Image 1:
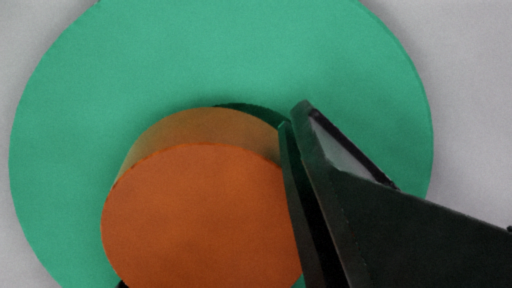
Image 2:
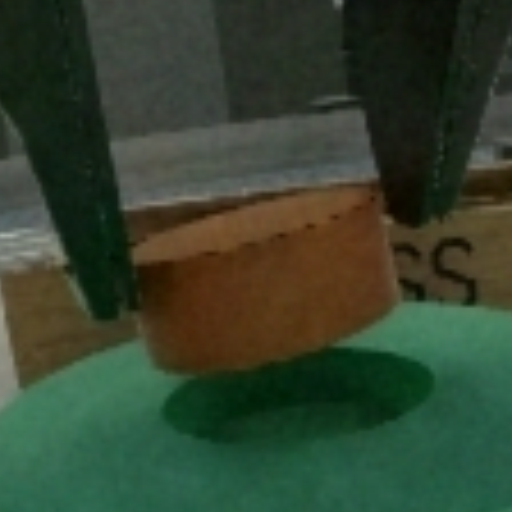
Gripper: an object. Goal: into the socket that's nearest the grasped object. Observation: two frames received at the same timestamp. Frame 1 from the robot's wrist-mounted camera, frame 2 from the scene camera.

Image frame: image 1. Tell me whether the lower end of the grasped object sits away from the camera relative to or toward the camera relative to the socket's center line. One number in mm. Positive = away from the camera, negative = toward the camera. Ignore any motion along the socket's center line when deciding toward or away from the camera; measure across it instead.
-3.8
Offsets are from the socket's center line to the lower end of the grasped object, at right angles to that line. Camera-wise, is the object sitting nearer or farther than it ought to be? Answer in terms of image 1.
nearer
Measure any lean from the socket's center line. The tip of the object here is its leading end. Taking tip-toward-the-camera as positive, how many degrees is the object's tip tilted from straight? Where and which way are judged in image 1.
2 degrees
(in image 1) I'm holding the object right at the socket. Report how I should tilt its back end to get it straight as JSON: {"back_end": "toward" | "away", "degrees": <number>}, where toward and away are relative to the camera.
{"back_end": "toward", "degrees": 2}
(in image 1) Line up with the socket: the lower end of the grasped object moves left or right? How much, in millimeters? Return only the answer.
right, 4.3 mm
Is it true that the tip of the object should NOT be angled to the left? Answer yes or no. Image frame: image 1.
no
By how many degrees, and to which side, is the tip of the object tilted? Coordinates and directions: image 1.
7° to the right
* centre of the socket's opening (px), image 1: [234, 186]
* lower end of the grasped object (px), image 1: [213, 192]
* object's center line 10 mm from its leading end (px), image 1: [210, 221]
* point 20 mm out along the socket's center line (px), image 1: [245, 239]
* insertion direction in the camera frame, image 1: [-0.14, -0.39, 0.91]
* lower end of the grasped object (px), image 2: [274, 326]
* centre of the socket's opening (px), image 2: [297, 390]
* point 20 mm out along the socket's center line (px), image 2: [280, 246]
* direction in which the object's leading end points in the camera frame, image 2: [0.23, 0.93, 0.29]
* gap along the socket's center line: 7.8 mm
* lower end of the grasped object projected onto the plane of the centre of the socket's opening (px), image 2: [280, 379]
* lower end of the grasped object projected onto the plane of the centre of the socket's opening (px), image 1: [211, 174]
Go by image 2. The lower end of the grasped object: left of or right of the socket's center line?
left
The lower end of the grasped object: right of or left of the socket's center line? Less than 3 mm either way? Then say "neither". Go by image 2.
neither
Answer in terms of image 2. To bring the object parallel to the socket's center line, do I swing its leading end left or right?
left
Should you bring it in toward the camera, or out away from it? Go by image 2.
In toward the camera
